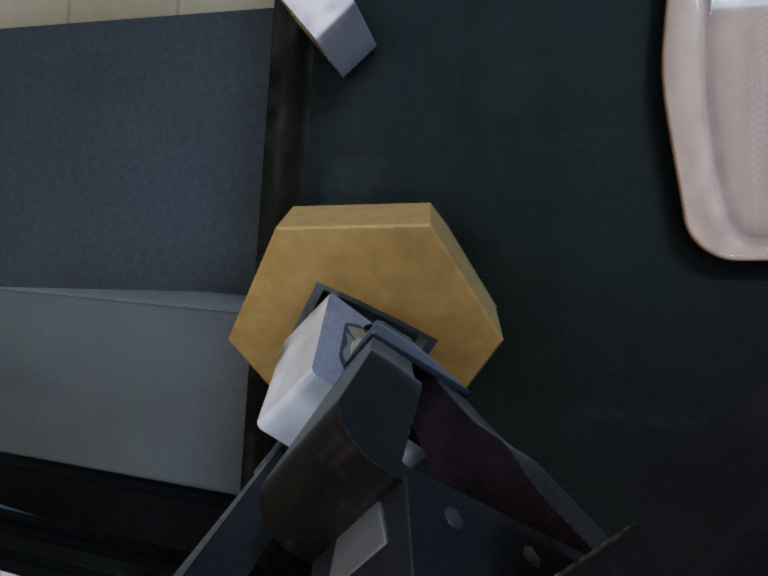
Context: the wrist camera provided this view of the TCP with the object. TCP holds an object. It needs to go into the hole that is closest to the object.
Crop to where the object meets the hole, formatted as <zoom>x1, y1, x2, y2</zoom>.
<zoom>250, 190, 470, 410</zoom>
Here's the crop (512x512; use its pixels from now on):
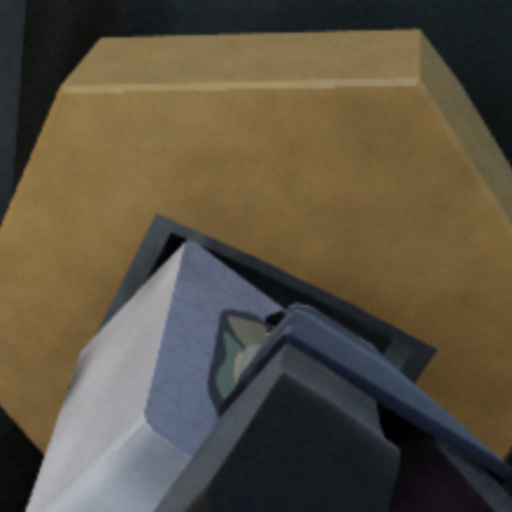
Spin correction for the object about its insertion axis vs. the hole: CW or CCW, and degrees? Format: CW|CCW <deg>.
CCW 15
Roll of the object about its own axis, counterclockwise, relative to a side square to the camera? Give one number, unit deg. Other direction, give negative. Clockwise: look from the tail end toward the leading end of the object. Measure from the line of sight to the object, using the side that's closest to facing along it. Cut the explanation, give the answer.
-35
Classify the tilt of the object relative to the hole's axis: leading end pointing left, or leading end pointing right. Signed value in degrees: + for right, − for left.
-4
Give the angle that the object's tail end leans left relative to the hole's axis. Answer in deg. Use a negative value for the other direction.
-4
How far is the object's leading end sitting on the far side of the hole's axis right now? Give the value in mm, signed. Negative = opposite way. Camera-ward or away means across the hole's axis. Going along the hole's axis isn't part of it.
-7.5
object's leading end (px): [247, 373]
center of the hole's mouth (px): [259, 350]
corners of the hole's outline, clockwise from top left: [172, 229], [415, 347], [339, 460], [108, 353]
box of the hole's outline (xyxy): [108, 229, 415, 460]
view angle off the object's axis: 35°
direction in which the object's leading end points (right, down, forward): [0.02, -0.47, 0.88]
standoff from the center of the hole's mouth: 16.9 mm
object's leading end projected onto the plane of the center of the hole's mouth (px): [263, 306]
